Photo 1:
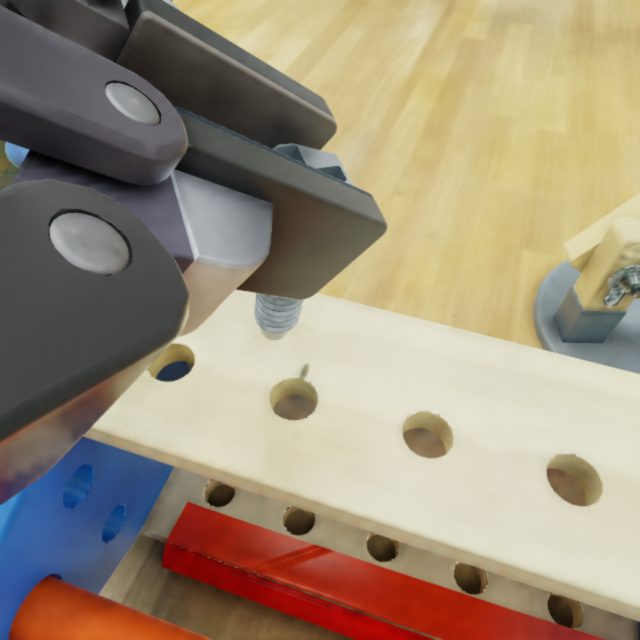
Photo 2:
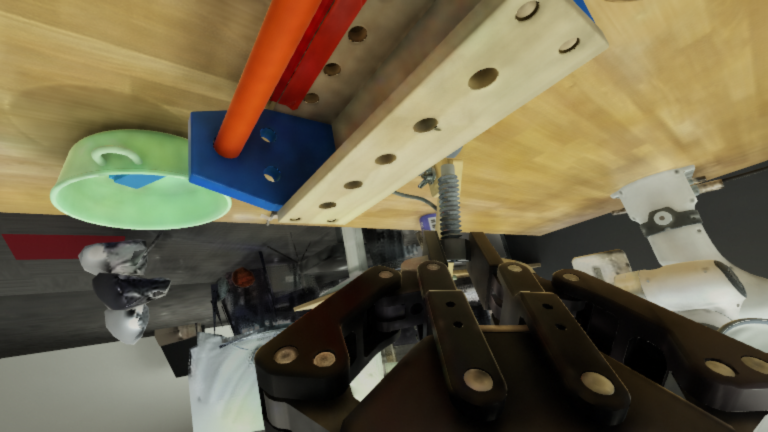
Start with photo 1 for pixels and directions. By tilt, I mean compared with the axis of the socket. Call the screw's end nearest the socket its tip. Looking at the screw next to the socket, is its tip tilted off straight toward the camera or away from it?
Its tip is tilted off away from the camera.

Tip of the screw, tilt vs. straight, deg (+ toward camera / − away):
-8.9°

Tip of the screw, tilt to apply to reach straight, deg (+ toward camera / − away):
8.9°

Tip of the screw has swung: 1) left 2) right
1

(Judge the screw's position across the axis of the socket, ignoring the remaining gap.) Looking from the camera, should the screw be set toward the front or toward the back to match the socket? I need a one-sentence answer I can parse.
It should be set toward the front.

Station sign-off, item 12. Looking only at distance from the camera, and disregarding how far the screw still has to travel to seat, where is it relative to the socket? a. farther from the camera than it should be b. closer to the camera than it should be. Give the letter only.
a

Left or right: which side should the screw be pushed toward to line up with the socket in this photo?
right
